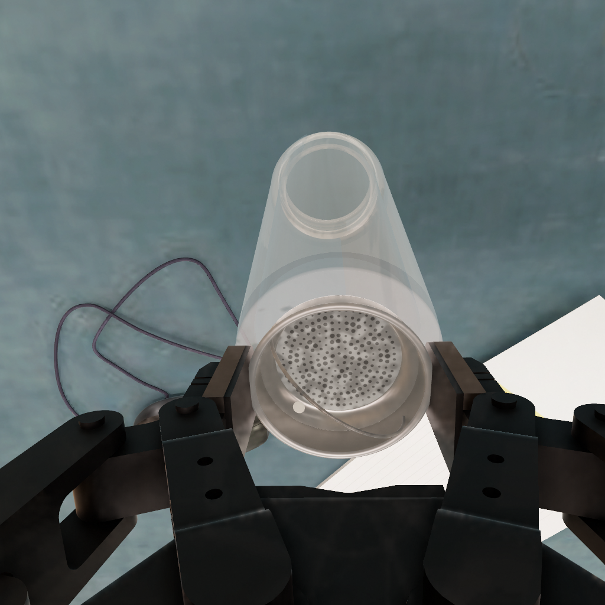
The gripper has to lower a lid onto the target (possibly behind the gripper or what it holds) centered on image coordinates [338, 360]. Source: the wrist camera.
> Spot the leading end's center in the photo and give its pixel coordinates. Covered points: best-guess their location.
x=338, y=358
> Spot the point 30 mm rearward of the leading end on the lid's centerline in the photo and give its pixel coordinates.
x=341, y=421
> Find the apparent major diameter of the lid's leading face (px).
140 px
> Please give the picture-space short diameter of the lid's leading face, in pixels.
119 px
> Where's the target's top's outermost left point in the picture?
x=235, y=366
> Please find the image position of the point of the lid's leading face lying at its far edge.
x=341, y=415
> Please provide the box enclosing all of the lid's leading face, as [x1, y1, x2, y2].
[268, 295, 408, 414]
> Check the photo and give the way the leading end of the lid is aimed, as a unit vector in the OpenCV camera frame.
[0.03, -0.44, 0.90]
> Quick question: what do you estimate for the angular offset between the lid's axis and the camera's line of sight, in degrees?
32°
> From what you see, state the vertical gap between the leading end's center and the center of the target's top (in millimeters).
6.7 mm
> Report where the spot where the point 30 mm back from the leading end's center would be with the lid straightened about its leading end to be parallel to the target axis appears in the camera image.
x=342, y=428
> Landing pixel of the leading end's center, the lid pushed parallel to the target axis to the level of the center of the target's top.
x=337, y=345
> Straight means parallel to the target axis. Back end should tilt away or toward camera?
away
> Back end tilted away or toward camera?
toward
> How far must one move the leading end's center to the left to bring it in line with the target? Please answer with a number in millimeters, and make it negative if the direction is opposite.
0.0
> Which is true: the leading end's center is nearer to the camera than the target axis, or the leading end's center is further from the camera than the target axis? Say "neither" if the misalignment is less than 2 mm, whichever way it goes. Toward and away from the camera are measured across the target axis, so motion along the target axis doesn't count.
Nearer
